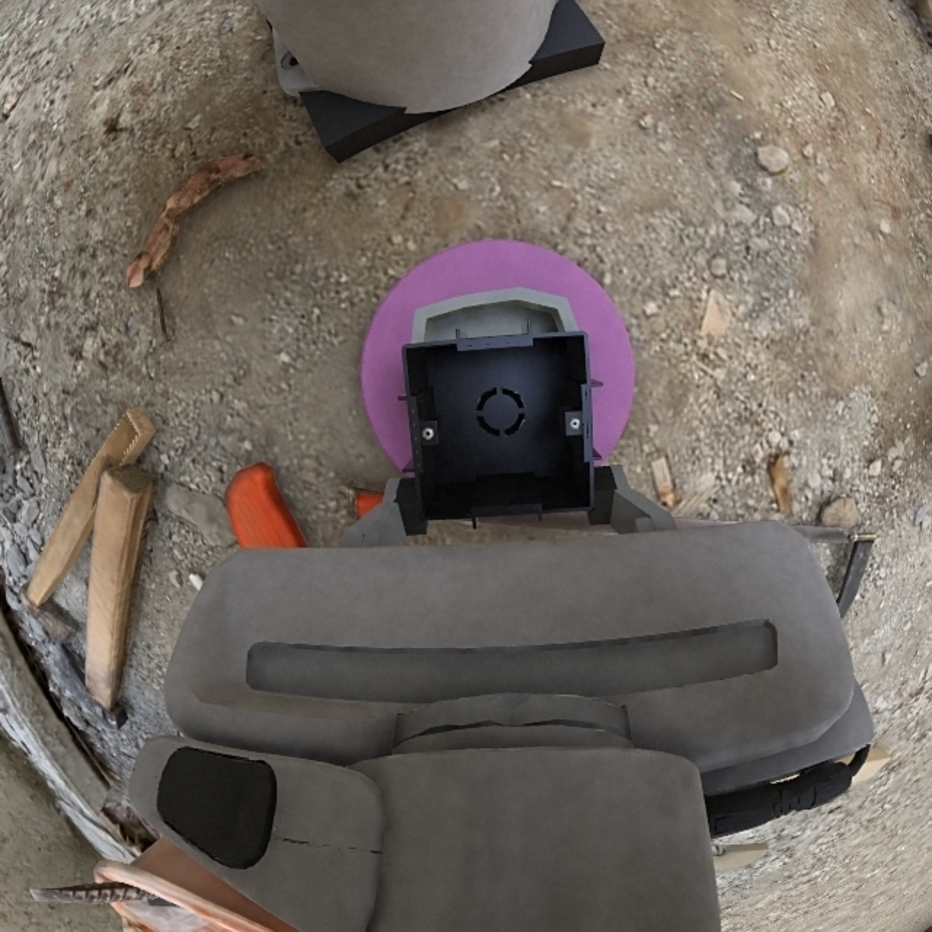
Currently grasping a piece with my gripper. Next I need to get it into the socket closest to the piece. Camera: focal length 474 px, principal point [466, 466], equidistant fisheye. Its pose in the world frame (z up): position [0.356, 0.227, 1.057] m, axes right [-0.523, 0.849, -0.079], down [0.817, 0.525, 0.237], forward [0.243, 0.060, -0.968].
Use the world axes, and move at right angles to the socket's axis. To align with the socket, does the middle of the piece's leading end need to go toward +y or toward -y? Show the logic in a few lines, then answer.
Move to the right ≈ -2.2 mm, along [-0.52, 0.85, 0.00]
Move toward the bottom of the picture ≈ -13.5 mm, along [0.85, 0.52, 0.00]
y: -2.2 × 0.85 + -13.5 × 0.52 = -8.9 mm
So: -y
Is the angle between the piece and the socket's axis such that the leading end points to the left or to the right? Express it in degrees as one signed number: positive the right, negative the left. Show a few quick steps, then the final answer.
Leading end at [500, 411]
30 mm back along its center line: [501, 422]
If it were straight, that would be at [500, 421]
The difference has a component of 0.8 px to the right
At about 2.65 px/mm, that's 0.8 / 2.65 = 0.3 mm
Its tail end leans asin(0.3 / 30) = 1° that way, so its leading end points to the left
So: -1
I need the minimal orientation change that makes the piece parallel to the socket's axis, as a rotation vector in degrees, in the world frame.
[1, 0, 0]
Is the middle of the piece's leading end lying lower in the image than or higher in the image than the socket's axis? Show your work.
Leading end at [500, 411], socket at [496, 377]
Gap along the axis ≈ 27.1 mm
Pushed straight in, it lands at [501, 404]
Its miss has a component of 27.1 px toward the bottom of the picture
Scale that way ≈ 2.01 px/mm
Offset = 27.1 / 2.01 = 13.5 mm
So: lower
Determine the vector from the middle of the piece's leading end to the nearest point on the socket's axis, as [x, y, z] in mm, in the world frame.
[-10.4, -9.0, 0.0]
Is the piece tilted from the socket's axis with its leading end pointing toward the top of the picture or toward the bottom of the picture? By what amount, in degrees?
0°
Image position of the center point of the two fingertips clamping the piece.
[505, 482]
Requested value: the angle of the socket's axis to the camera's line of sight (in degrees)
3°
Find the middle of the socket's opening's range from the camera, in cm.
23.5 cm
